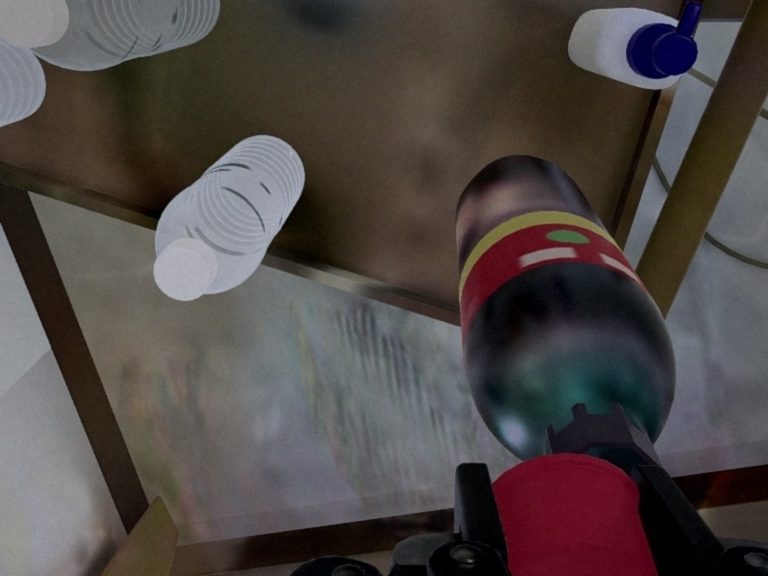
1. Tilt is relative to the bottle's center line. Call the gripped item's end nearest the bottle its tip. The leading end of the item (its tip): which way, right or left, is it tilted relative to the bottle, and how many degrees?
Right, 2°
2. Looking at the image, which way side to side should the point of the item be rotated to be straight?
Left
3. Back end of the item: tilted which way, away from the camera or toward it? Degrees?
Away from the camera, 9°
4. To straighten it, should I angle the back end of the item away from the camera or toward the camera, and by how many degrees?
Toward the camera, 9 degrees
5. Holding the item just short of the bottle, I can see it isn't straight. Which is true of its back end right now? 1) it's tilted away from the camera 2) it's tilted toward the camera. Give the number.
1
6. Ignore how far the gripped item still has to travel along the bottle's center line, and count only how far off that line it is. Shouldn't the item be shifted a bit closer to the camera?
No
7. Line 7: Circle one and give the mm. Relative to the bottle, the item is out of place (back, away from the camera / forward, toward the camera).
Forward, toward the camera, 11.9 mm
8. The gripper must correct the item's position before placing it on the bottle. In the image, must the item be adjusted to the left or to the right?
To the right
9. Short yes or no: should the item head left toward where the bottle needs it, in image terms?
No
